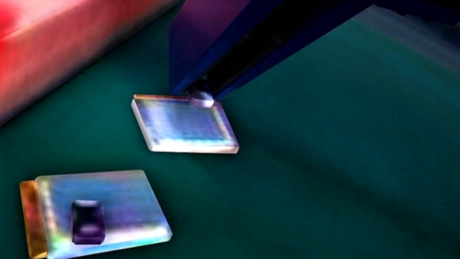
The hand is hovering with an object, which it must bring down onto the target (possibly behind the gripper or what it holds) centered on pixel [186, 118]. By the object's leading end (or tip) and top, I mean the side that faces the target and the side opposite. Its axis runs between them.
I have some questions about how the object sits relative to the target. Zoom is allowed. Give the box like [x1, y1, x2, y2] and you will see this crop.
[90, 10, 300, 220]
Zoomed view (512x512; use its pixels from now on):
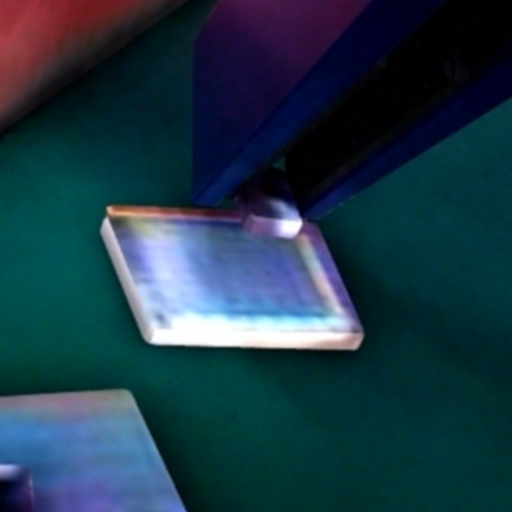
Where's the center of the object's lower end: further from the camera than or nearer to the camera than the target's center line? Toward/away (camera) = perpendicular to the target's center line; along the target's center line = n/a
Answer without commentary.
nearer
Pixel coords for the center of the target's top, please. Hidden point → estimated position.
(236,263)
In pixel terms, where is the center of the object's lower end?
(262,206)
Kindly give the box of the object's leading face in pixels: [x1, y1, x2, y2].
[227, 173, 298, 239]
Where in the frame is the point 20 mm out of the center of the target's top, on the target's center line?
(276,164)
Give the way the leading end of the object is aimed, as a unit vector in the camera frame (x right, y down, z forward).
[-0.36, 0.72, 0.59]
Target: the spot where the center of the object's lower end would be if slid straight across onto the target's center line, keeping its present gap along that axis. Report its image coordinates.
(266,188)
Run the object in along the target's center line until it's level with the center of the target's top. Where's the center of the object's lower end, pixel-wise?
(231,281)
